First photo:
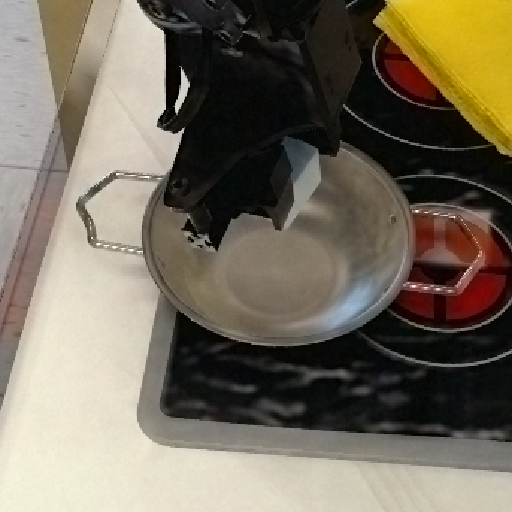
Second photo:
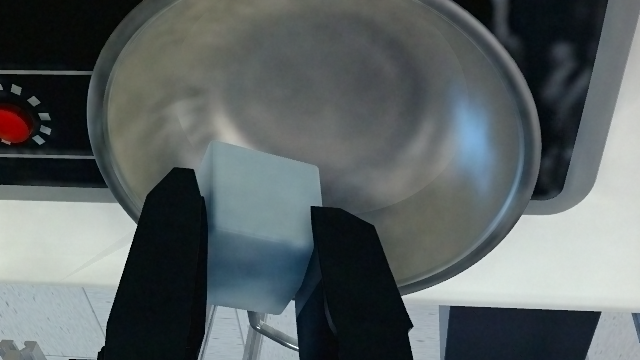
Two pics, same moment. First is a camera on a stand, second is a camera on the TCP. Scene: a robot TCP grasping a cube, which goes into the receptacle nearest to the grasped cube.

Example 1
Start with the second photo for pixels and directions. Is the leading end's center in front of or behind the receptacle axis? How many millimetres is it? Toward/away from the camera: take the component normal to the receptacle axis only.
6.3 mm behind
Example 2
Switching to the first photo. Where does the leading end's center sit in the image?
(275, 190)
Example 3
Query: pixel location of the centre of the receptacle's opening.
(280, 227)
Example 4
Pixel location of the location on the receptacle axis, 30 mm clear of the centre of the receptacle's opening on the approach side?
(282, 173)
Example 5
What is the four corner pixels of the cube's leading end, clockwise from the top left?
(264, 150), (322, 180), (286, 231), (228, 199)
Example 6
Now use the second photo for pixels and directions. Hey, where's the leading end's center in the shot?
(246, 190)
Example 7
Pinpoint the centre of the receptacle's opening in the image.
(307, 166)
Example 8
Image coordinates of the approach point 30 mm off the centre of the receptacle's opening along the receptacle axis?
(289, 271)
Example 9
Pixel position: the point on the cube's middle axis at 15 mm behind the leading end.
(248, 242)
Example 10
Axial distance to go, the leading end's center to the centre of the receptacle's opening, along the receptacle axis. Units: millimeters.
4.8 mm
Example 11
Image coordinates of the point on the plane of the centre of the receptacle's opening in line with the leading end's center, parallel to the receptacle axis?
(250, 175)
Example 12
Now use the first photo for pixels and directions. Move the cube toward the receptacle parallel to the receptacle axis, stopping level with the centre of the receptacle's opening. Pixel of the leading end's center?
(274, 198)
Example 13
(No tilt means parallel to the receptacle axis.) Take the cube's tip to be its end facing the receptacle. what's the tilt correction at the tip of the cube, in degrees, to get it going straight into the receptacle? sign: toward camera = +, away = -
+11°
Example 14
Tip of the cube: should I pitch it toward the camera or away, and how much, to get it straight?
Toward, 11°
